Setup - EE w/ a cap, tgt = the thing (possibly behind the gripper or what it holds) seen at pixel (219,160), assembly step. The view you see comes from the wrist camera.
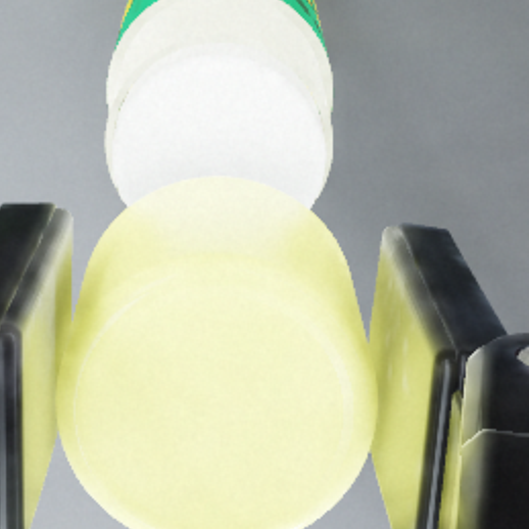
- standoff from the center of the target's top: 9.8 mm
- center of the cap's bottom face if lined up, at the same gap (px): (218, 191)
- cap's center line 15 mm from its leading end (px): (217, 357)
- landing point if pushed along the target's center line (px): (218, 271)
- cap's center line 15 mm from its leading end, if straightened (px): (216, 371)

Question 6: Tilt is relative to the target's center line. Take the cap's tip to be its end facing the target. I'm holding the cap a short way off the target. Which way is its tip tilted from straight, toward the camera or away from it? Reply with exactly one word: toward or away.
away

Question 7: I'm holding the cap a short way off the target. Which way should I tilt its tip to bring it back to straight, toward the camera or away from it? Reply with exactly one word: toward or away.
toward
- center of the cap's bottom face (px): (217, 307)

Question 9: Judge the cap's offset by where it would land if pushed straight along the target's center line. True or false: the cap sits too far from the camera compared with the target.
True

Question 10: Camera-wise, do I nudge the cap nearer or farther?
nearer
